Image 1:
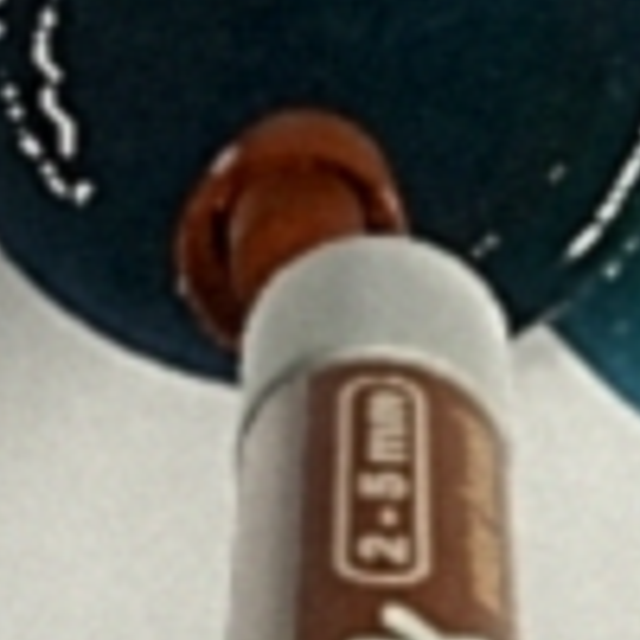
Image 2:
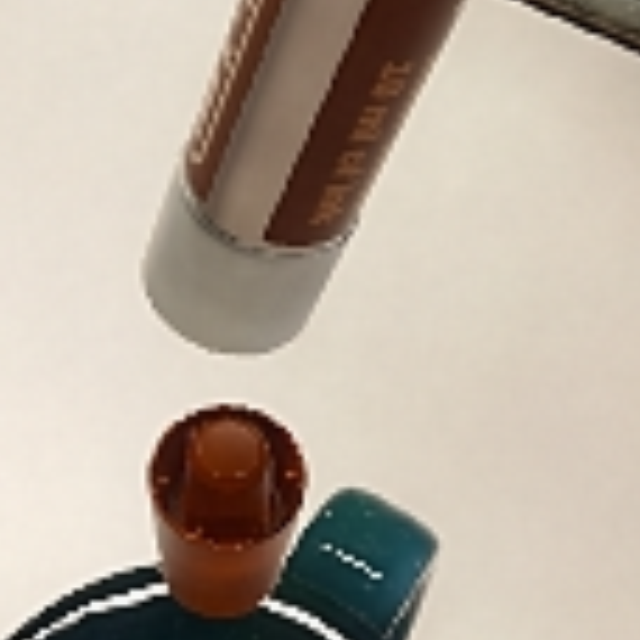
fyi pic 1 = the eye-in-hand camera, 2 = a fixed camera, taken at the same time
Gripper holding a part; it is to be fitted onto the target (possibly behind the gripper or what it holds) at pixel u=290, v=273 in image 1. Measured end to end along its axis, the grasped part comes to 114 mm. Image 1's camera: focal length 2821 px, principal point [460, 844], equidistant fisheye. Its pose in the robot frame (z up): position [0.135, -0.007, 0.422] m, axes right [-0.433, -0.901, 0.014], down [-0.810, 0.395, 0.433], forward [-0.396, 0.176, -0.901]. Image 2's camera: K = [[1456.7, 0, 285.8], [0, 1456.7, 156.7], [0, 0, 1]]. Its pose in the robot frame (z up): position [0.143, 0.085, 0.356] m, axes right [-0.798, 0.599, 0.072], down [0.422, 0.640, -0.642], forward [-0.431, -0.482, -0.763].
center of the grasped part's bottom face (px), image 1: [375, 351]
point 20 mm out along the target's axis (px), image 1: [277, 343]
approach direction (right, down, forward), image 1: [-0.01, -0.43, 0.90]
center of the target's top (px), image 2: [229, 449]
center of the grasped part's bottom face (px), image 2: [227, 283]
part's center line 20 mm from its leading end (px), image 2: [284, 153]
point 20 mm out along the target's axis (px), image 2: [238, 351]
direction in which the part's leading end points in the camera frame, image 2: [-0.29, 0.65, 0.70]
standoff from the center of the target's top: 22.0 mm
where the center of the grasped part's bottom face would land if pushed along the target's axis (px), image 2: [219, 396]
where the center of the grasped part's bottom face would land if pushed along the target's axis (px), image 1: [380, 273]
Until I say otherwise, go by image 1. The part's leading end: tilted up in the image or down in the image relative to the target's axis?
up
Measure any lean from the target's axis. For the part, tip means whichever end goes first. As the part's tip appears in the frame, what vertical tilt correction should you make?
Tip tilted down
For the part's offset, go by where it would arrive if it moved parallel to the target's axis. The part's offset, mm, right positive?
6.8 mm
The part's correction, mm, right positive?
-6.8 mm
